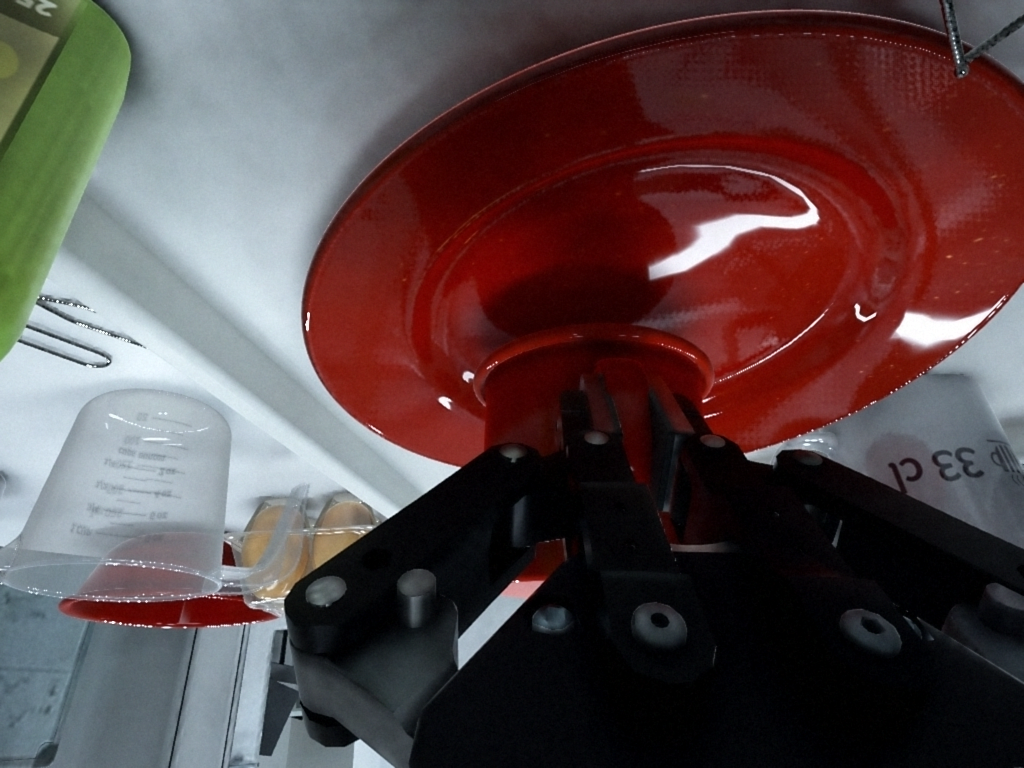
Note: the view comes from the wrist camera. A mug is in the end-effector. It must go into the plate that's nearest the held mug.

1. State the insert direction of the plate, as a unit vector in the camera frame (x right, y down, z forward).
[-0.06, -0.87, 0.50]
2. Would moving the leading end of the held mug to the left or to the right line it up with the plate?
right
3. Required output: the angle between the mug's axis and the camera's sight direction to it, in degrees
65
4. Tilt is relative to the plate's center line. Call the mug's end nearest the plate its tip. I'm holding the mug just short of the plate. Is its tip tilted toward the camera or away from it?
Toward the camera.
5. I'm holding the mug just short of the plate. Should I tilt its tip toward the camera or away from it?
Away from the camera.
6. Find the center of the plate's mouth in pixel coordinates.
[656, 357]
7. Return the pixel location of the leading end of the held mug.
[590, 378]
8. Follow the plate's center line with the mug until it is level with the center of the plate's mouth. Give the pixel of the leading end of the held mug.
[589, 366]
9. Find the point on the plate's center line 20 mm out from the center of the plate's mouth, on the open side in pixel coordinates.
[665, 402]
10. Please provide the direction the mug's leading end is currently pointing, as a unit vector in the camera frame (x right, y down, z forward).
[0.03, -0.91, 0.41]
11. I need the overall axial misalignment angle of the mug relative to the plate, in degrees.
7
